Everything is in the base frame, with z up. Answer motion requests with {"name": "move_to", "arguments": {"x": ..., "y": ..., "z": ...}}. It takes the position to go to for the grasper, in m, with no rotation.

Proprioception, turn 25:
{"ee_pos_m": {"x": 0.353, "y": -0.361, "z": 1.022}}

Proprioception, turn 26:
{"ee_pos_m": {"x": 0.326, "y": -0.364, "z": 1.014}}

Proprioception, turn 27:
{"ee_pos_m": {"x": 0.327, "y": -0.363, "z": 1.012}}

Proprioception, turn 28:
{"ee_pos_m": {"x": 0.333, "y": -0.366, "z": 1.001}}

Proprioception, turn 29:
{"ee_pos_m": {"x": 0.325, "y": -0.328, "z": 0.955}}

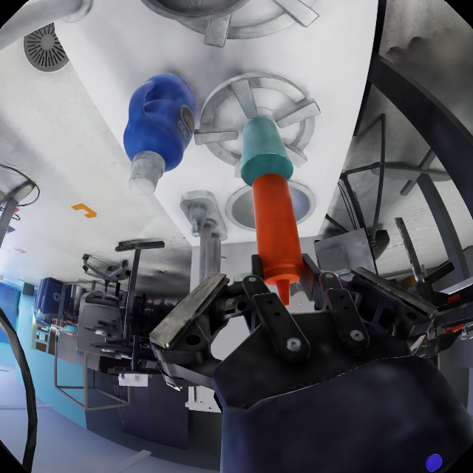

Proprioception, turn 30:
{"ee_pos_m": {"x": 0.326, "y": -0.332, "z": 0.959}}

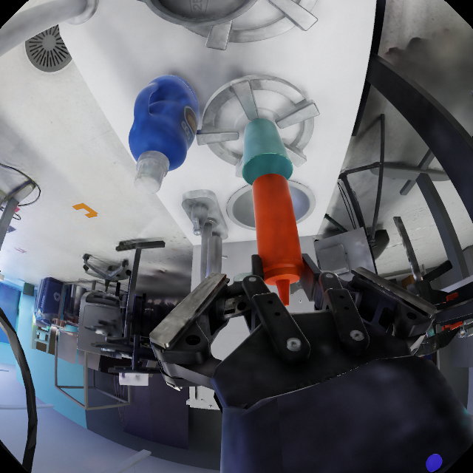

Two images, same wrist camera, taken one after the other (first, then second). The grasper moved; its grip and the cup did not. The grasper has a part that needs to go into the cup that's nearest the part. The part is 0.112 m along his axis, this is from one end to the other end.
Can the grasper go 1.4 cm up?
{"name": "move_to", "arguments": {"x": 0.326, "y": -0.332, "z": 0.973}}
